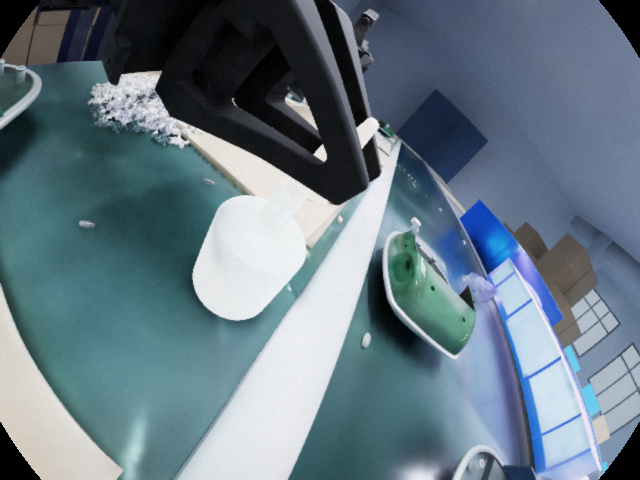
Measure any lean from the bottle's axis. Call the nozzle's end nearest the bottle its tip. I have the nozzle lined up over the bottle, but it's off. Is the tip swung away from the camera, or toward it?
Away from the camera.
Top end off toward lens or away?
toward
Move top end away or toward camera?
away
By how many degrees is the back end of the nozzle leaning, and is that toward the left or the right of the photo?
4°, toward the right.
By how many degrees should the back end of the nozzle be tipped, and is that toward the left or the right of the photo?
4°, toward the left.
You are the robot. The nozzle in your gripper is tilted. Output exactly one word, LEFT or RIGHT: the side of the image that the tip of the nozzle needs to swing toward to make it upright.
RIGHT
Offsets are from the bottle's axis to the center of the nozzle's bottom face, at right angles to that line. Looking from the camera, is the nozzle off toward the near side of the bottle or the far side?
Far side
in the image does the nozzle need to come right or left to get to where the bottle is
left
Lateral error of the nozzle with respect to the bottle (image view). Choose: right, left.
Right
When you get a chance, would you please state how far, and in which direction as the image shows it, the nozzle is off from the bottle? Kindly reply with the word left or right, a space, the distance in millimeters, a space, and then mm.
right 5.6 mm
